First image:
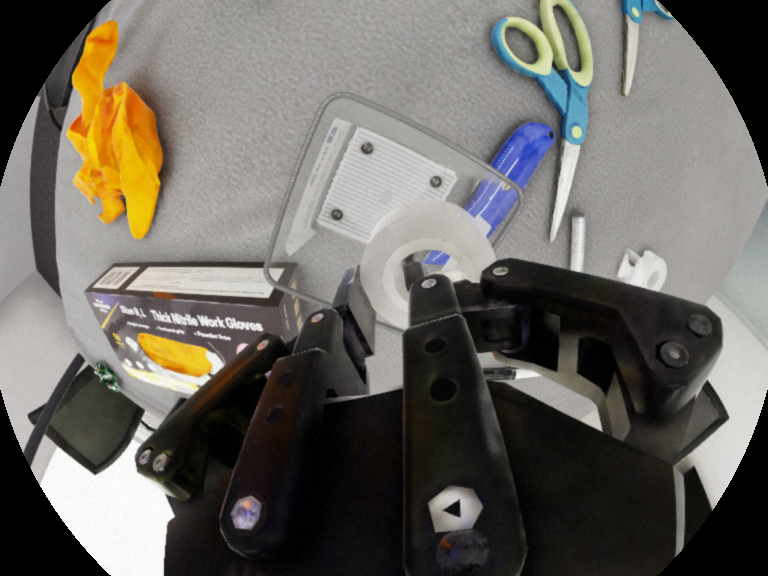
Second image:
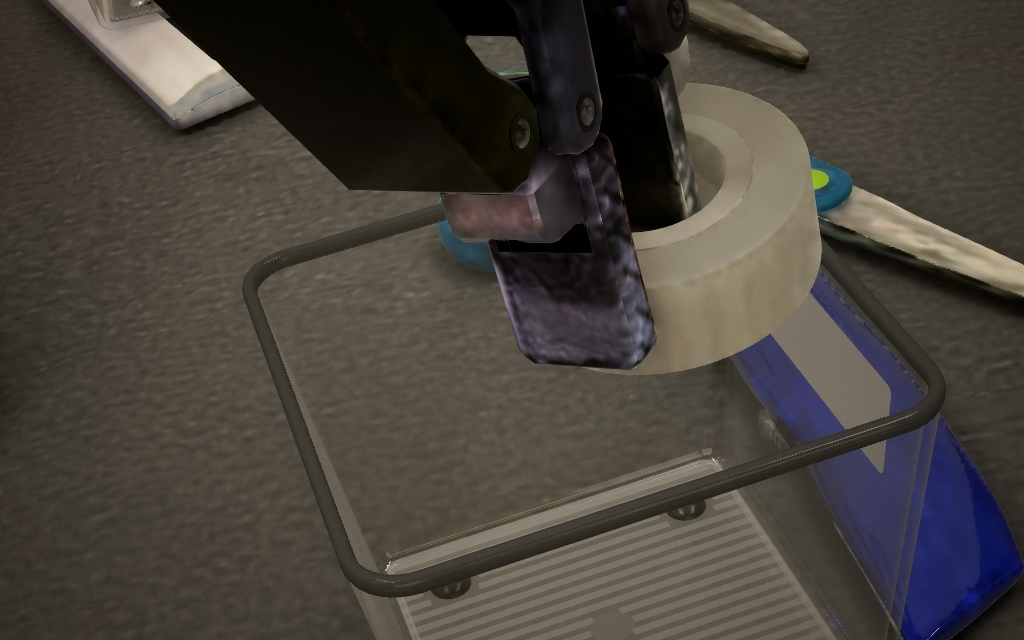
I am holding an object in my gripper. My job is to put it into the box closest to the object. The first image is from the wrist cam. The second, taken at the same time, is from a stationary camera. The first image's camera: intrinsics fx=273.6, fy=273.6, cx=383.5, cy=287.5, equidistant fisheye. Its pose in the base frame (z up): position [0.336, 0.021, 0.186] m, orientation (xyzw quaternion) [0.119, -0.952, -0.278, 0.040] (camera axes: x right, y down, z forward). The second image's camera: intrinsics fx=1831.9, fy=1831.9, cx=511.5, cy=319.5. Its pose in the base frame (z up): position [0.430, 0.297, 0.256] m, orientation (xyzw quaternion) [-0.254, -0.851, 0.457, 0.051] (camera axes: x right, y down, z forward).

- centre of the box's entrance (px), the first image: (388, 236)
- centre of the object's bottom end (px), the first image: (428, 257)
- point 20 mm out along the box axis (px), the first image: (389, 256)
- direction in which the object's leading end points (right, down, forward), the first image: [0.11, -0.56, 0.82]
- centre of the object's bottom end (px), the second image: (663, 264)
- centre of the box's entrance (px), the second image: (563, 323)
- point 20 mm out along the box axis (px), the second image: (548, 226)
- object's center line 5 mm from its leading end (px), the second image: (658, 242)
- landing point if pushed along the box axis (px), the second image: (666, 289)
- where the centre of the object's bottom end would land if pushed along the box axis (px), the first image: (426, 252)
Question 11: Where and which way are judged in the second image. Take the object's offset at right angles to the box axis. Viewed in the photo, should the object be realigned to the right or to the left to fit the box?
Left
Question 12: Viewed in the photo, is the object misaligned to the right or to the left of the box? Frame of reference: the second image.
Right
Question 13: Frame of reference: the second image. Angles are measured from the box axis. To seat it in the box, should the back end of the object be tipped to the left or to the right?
right
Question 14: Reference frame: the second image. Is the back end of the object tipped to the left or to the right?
left
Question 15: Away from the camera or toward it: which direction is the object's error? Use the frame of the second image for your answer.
Away from the camera.
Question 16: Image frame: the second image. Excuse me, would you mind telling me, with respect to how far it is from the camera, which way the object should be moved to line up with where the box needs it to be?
Nearer the camera
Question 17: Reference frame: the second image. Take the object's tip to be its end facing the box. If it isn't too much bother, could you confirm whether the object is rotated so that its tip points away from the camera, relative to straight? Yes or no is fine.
Yes
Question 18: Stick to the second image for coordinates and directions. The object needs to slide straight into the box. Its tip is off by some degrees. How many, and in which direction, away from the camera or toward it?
6 degrees, away from the camera.
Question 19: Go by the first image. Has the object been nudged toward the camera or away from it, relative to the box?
Away from it
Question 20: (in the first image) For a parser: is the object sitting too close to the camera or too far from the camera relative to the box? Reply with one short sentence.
It is too far from the camera.
